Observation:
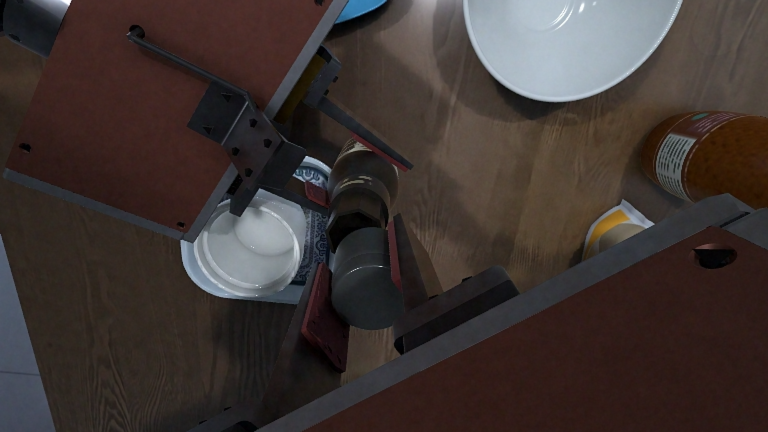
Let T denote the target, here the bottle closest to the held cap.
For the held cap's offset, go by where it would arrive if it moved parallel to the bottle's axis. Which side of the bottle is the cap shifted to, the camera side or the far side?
The far side, 7.4 mm.

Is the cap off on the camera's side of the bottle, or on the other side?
the other side

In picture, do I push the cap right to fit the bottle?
No

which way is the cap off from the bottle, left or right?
right

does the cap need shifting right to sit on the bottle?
no

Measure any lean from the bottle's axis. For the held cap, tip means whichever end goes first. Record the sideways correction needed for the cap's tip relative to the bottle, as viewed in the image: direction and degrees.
Right, 3°

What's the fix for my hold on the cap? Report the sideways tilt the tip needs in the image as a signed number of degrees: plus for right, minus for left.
3°

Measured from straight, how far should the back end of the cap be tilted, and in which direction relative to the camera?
3°, toward the camera

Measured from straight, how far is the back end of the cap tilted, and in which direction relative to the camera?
3°, away from the camera

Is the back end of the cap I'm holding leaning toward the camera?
No.
